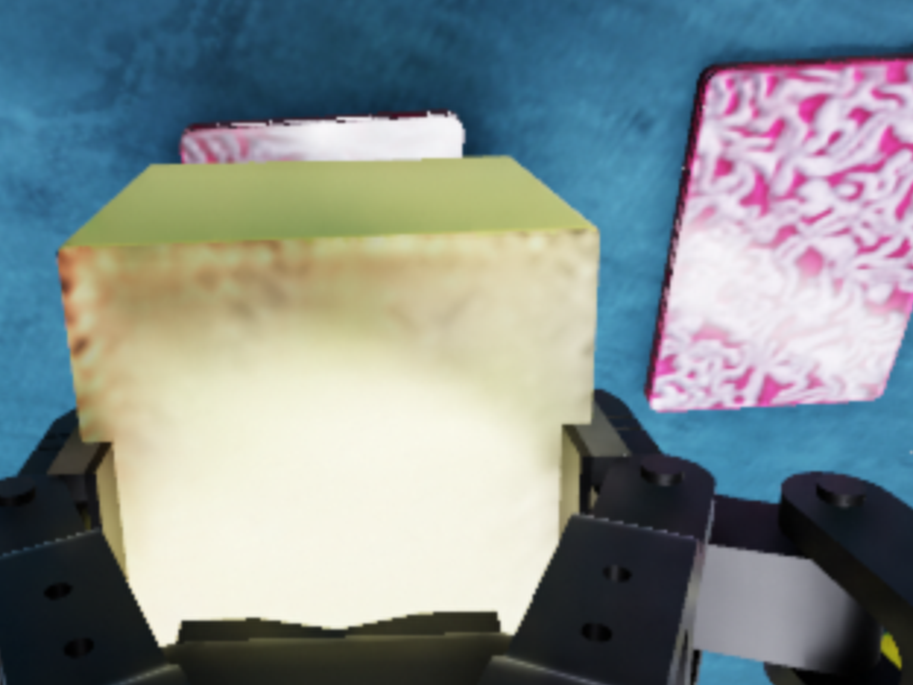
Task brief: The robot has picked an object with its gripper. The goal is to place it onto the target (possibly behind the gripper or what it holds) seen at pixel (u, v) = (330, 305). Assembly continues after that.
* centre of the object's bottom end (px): (337, 336)
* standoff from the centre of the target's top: 17.8 mm
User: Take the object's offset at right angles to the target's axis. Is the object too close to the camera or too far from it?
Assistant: Too close
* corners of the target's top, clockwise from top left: (177, 130), (466, 116), (452, 444), (221, 456)
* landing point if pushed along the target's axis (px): (334, 290)
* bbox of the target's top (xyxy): [177, 116, 466, 456]
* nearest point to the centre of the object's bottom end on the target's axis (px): (333, 351)
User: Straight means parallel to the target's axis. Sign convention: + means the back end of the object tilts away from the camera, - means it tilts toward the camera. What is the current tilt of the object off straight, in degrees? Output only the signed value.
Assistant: -15
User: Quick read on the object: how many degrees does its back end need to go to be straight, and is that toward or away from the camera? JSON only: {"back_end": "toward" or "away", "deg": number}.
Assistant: {"back_end": "away", "deg": 15}
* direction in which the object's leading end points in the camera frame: [0.00, -0.28, 0.96]
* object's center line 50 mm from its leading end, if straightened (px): (349, 512)
